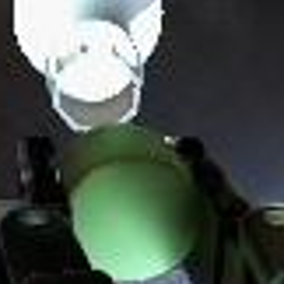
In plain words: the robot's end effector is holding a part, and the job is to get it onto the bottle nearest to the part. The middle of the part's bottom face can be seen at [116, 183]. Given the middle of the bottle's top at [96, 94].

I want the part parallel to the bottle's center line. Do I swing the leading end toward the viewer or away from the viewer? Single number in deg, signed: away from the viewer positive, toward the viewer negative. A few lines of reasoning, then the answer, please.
Leading end at [116, 183]
10 mm back along its center line: [125, 206]
If it were straight, that would be at [119, 208]
The difference has a component of 1.1 px toward the viewer
At about 4.45 px/mm, that's 1.1 / 4.45 = 0.2 mm
Its tail end leans asin(0.2 / 10) = 1° that way, so its leading end points away from the viewer
Answer: -1

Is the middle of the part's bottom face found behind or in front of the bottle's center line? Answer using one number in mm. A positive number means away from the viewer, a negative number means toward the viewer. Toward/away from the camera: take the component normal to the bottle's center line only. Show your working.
Leading end at [116, 183], bottle at [96, 94]
Gap along the axis ≈ 31.6 mm
Pushed straight on, it lands at [106, 120]
Its miss has a component of 27.6 px away from the viewer
Scale that way ≈ 3.7 px/mm
Offset = 27.6 / 3.7 = 7.5 mm
Answer: 7.5

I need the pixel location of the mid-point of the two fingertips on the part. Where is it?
[107, 177]

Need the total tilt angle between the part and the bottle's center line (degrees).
7
